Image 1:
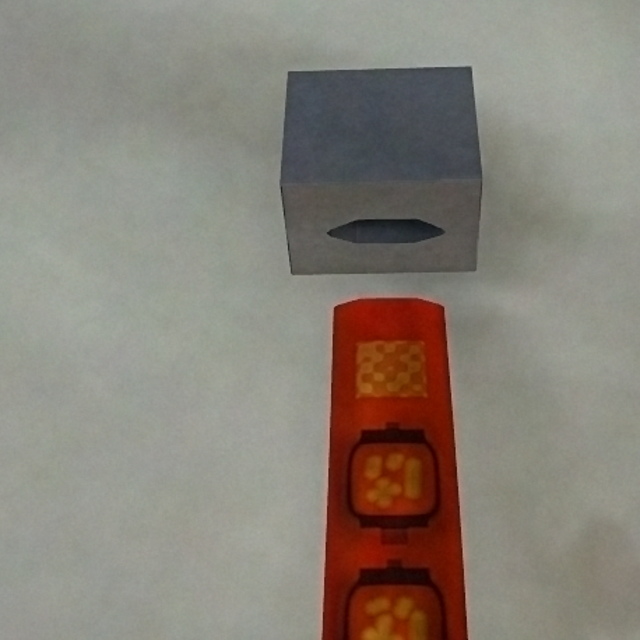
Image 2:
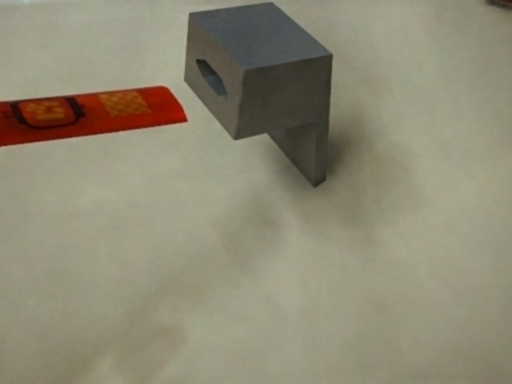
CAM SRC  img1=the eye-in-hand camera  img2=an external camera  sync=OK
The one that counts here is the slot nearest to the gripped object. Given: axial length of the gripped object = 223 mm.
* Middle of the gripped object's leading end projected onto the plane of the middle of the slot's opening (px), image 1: (387, 253)
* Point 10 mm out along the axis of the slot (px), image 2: (185, 82)
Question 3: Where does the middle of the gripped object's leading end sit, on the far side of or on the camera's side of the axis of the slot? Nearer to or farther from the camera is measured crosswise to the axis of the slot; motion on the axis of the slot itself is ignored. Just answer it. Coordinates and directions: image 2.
Far side
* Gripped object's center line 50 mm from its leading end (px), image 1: (392, 519)
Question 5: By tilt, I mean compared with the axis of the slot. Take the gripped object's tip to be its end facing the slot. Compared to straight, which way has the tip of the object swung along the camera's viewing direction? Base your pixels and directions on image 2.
Away from the camera
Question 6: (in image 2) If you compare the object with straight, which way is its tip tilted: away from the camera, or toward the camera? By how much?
Away from the camera, 3 degrees
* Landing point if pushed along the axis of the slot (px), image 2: (210, 95)
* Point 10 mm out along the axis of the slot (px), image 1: (387, 268)
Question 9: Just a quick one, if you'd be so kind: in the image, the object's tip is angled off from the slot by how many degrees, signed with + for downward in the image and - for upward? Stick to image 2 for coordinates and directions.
+4°
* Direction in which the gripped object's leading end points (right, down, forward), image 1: [0.02, -0.68, 0.73]
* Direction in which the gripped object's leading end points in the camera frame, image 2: [0.84, -0.17, 0.52]
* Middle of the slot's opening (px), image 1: (386, 231)
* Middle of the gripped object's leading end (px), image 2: (174, 102)
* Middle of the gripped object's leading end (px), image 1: (388, 304)
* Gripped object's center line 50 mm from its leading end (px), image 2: (24, 119)
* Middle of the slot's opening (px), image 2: (211, 77)
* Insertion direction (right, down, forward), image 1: [0.02, -0.74, 0.67]
